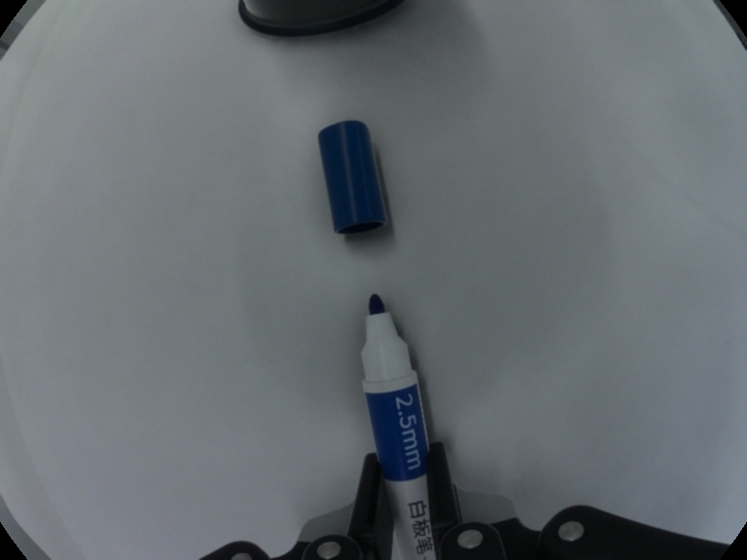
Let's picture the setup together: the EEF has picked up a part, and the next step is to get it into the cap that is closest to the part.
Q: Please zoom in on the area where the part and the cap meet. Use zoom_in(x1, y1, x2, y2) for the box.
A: zoom_in(220, 190, 470, 440)
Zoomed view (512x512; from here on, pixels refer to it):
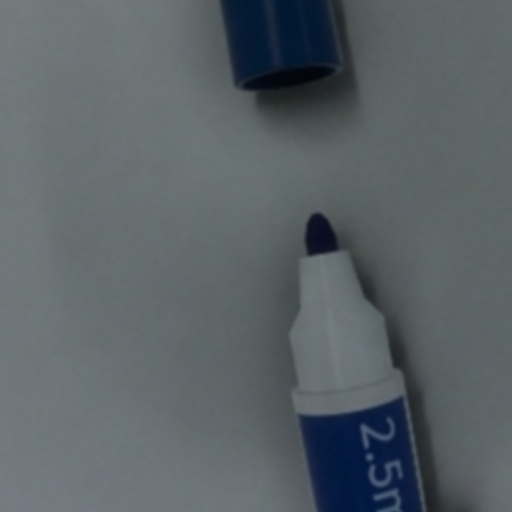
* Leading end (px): (315, 212)
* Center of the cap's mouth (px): (289, 78)
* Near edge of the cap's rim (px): (287, 69)
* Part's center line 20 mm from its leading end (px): (341, 352)
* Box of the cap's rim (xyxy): [242, 65, 335, 90]
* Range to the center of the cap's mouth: 9.2 cm
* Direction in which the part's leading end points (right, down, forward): [-0.18, -0.97, 0.15]
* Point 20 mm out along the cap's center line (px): (313, 213)
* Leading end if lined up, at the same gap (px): (313, 212)
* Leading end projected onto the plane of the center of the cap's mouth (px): (290, 75)
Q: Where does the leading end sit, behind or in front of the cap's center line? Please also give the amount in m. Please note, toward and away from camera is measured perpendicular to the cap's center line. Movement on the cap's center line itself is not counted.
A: 0.0019 m in front
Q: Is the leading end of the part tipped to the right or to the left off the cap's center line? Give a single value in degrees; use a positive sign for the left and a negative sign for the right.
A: 0
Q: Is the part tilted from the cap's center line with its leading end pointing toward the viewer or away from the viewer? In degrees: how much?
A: 7° away
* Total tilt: 7°
